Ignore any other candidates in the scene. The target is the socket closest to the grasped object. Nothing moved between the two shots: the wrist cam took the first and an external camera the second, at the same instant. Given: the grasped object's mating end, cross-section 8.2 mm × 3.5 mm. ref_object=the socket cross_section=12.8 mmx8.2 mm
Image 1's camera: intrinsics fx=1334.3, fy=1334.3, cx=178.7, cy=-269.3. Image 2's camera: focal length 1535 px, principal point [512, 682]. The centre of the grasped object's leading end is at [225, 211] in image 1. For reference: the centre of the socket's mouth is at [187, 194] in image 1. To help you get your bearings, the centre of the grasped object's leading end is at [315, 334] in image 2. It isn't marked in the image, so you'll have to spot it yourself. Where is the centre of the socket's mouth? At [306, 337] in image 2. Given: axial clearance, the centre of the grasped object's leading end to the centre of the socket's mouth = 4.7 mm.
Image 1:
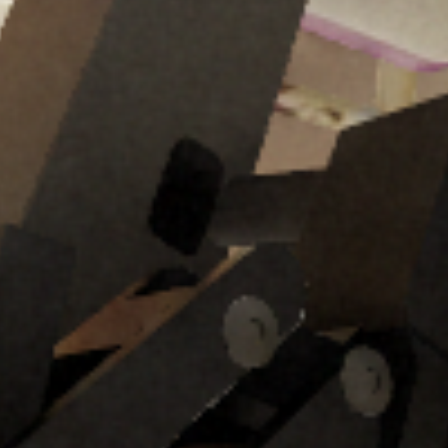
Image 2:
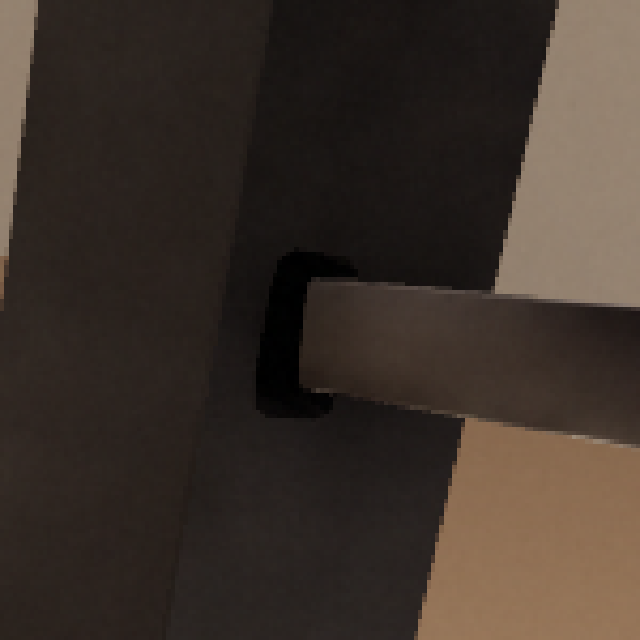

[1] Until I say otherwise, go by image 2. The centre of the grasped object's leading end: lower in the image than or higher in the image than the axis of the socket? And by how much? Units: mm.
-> Higher, 0.5 mm
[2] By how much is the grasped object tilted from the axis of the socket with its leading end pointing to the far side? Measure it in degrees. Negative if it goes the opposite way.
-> -3
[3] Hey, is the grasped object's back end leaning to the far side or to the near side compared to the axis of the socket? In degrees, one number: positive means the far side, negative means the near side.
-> 3
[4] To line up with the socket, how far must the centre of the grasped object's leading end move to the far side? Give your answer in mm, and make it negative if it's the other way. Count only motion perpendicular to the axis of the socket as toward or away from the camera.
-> 3.0
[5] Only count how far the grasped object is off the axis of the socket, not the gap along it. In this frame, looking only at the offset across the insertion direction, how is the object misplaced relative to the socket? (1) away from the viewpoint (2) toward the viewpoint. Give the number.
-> 2
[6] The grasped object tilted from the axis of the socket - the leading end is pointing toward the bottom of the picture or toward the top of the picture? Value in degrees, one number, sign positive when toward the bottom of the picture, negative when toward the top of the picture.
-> 10
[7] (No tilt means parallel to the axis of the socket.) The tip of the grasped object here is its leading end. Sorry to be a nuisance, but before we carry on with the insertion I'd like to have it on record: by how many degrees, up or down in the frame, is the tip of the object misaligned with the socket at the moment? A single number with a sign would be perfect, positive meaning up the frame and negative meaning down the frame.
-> -10°
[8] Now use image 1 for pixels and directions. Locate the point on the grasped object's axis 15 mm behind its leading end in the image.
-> [291, 210]
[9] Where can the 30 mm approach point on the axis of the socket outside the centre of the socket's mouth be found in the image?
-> [354, 160]
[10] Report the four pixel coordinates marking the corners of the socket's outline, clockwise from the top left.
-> [178, 129], [229, 162], [196, 262], [143, 229]
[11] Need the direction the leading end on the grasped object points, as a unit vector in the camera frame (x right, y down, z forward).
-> [-0.45, 0.31, 0.84]
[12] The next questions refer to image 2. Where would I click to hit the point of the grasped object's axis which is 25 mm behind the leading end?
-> [580, 371]
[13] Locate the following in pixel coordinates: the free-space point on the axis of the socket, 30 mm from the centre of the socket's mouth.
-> [577, 451]
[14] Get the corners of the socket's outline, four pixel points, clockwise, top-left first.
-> [277, 246], [364, 260], [332, 421], [247, 415]
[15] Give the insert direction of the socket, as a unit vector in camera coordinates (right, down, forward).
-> [-0.67, -0.39, 0.64]
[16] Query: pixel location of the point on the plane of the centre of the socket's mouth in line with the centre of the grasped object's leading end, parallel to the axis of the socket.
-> [278, 319]
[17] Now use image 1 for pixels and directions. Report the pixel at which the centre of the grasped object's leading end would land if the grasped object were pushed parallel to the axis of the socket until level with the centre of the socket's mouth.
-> [202, 215]
